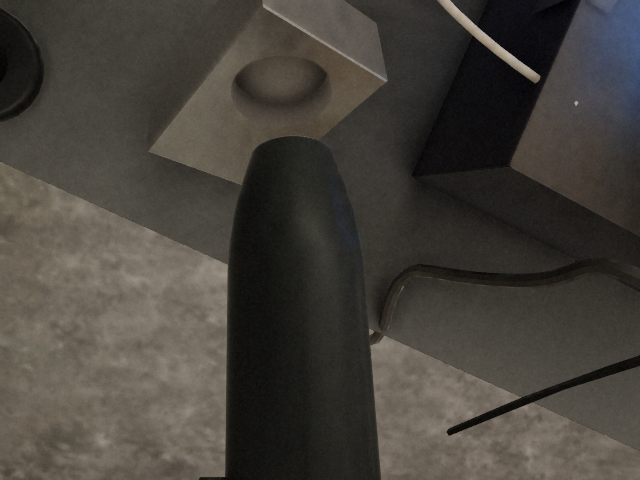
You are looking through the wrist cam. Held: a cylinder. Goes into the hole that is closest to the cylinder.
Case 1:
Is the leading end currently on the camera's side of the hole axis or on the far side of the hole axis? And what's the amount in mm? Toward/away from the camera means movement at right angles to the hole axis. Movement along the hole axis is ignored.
Camera's side, 0.6 mm

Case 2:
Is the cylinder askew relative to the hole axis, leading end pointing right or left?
Right

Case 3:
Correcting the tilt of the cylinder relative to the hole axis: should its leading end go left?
Yes

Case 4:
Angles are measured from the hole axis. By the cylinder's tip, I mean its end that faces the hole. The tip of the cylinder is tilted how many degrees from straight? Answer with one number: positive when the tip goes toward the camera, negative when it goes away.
+10°

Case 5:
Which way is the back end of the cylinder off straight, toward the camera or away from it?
Away from the camera, by 10°.

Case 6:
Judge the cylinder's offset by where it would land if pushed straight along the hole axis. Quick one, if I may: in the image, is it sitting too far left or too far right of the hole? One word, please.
right

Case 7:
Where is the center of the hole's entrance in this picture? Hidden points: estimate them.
(281, 93)

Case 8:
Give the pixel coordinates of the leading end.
(291, 153)

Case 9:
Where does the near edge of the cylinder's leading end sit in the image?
(290, 132)

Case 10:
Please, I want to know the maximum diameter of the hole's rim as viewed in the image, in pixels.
101 px

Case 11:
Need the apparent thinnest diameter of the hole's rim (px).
73 px

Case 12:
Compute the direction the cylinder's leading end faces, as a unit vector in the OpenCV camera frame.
[-0.05, -0.95, 0.32]

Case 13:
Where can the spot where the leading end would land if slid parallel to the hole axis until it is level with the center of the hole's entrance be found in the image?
(287, 92)
